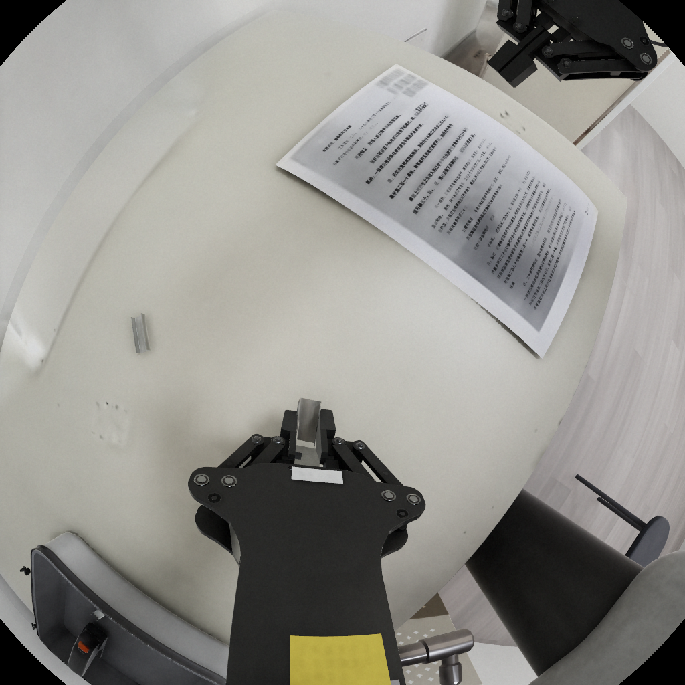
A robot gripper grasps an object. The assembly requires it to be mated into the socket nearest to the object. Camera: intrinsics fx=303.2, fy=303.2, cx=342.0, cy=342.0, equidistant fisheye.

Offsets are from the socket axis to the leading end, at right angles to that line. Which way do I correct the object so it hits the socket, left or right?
left
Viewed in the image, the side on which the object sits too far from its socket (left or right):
Right
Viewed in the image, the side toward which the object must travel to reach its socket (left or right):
Left
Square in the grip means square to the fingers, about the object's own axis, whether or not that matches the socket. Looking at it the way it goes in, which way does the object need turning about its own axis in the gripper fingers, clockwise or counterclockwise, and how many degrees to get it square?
10° counterclockwise
